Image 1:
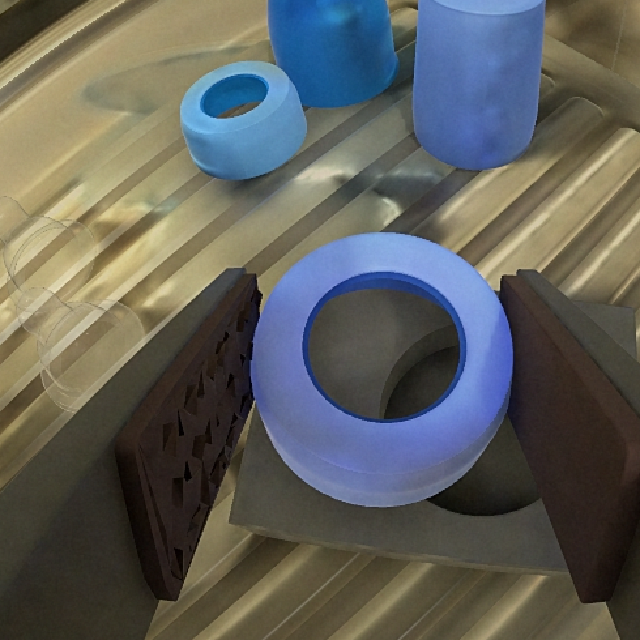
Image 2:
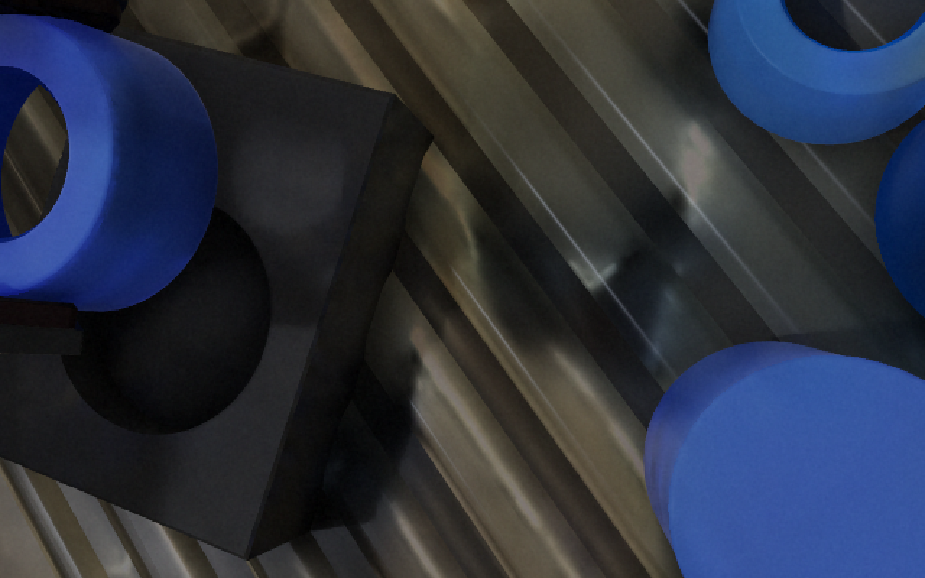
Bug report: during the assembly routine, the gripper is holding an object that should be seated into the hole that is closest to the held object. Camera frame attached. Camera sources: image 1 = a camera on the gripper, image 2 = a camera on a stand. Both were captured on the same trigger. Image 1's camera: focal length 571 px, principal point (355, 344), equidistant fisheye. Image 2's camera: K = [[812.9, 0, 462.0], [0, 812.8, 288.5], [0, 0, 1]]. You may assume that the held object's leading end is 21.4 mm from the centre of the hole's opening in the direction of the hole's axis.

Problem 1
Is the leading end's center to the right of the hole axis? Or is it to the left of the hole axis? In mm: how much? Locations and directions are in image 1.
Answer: Left, 20.7 mm

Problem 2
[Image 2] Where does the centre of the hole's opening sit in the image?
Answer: (160, 312)

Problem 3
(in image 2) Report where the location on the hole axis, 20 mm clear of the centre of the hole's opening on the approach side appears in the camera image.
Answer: (88, 304)

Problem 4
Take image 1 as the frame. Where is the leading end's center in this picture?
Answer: (380, 386)

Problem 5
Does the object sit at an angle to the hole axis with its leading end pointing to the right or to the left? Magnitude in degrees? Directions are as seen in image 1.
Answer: Left, 6 degrees

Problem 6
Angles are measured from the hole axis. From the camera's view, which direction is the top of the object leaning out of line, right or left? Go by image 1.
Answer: Right

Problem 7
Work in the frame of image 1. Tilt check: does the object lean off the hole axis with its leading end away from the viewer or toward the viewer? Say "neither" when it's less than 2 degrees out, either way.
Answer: neither

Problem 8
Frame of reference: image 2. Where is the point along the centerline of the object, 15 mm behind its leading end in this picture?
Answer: (29, 161)

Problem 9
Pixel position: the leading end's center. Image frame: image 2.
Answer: (101, 176)

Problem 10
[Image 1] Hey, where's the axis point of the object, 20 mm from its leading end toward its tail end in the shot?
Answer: (384, 344)

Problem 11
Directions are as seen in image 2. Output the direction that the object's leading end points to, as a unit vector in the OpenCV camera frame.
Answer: [0.27, 0.01, 0.96]

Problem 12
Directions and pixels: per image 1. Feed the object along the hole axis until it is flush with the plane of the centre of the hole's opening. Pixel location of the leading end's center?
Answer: (386, 420)

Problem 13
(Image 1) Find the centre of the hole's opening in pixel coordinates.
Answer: (481, 413)

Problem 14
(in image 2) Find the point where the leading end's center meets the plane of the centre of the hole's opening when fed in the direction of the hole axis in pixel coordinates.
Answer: (175, 202)

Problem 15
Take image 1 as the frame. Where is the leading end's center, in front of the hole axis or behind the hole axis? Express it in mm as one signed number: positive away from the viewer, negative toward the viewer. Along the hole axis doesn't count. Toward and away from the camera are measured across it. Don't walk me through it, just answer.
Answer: -3.4

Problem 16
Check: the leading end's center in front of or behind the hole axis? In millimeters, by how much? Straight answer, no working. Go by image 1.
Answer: In front, 3.4 mm

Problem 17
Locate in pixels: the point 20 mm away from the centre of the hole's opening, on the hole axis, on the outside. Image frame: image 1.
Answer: (493, 381)
